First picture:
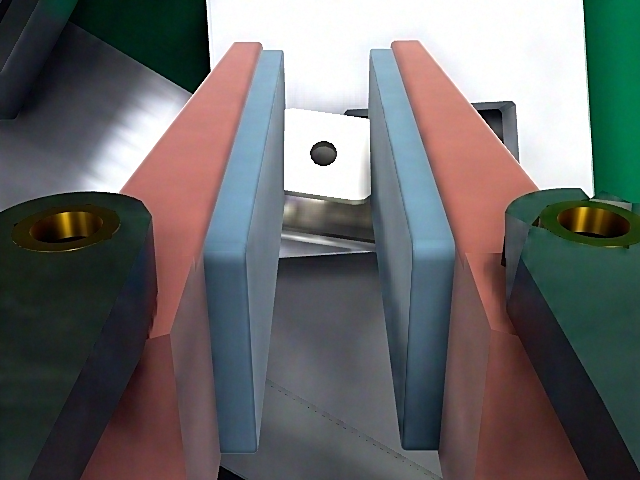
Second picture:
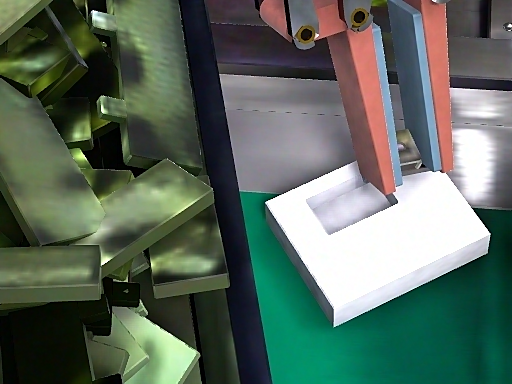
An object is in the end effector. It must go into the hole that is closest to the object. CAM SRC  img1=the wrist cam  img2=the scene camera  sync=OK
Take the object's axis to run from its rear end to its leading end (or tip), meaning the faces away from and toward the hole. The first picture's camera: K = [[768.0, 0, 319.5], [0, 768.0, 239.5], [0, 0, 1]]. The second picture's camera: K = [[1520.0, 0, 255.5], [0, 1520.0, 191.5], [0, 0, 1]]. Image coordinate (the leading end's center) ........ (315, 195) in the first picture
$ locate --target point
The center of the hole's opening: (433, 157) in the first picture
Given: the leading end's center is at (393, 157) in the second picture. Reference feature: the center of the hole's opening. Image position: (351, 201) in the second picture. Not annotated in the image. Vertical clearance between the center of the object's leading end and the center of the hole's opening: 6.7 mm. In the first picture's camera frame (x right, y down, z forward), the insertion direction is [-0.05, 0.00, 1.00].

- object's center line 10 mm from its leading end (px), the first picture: (314, 171)
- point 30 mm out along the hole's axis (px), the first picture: (480, 133)
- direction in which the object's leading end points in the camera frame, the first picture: [0.01, 0.28, 0.96]
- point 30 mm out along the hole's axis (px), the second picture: (353, 151)
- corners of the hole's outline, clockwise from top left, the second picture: (304, 199), (374, 167), (399, 202), (328, 235)
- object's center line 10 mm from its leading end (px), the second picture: (399, 146)
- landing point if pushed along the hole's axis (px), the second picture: (393, 168)
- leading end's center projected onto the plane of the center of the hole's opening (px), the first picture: (314, 197)

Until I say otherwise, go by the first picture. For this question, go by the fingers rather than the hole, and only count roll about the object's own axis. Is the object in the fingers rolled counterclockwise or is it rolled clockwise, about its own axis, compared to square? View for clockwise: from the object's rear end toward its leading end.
clockwise

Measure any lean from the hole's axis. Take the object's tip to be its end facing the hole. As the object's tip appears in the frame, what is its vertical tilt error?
Tip tilted down

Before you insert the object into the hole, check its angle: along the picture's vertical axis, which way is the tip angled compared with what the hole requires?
Down

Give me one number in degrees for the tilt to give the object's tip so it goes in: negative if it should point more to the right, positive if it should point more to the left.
+3.4°

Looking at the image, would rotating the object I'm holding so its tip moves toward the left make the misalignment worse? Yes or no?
No

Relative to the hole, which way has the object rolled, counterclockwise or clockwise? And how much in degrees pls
clockwise, 12.8°

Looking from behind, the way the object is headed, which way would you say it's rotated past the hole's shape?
Clockwise.

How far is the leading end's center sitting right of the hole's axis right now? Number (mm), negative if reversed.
-19.6

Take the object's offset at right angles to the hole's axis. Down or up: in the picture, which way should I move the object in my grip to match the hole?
up

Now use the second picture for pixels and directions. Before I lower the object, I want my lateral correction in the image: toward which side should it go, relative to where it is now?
The left.

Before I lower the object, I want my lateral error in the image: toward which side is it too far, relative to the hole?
The right.
